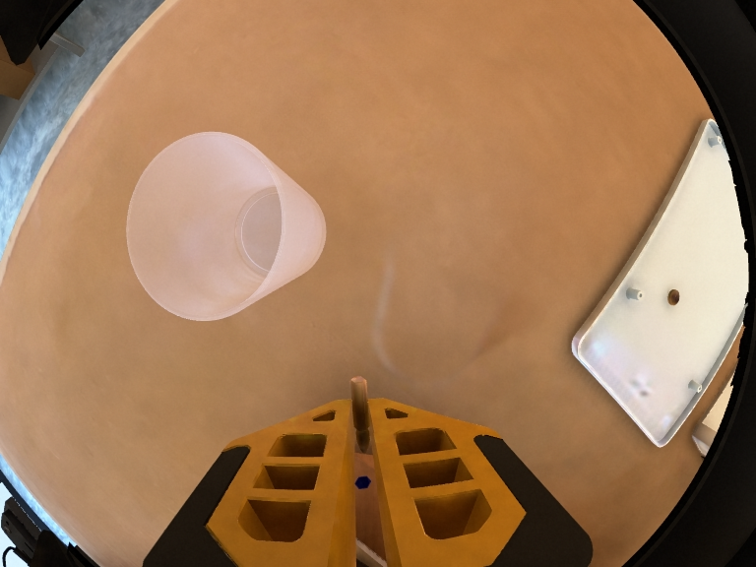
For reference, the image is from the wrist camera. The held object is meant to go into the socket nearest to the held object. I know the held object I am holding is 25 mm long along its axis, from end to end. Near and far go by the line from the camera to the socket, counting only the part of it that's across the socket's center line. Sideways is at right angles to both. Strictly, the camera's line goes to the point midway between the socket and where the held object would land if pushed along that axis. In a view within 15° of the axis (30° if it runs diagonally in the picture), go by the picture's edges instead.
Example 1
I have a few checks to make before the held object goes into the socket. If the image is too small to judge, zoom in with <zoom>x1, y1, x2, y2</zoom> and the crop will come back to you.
<zoom>270, 350, 450, 530</zoom>
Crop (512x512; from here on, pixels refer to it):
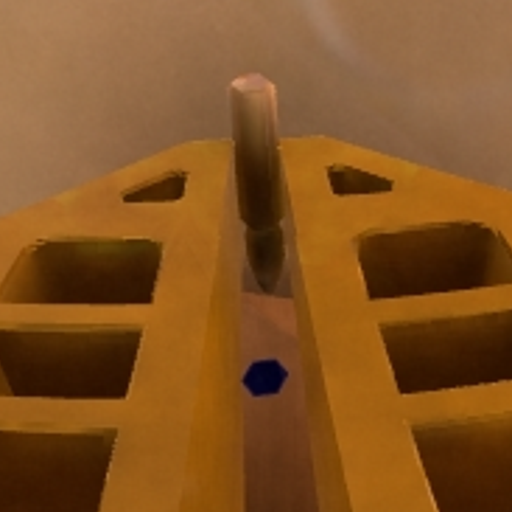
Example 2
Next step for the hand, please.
Swing the held object's rear end 13° left and 11° toward the camera, pivoting on its leading end. Shift the held object 4.7 mm left and 2.9 mm away from the camera. Then slide it straight in.
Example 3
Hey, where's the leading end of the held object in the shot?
[269, 288]
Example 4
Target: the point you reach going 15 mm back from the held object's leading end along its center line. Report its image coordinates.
[258, 172]
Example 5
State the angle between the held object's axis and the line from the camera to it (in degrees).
49°
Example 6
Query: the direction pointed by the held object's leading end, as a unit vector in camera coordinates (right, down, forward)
[0.05, 0.97, 0.24]
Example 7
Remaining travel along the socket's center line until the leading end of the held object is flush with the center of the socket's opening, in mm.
20.7 mm
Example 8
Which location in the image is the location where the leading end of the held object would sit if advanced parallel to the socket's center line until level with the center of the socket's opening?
[309, 379]
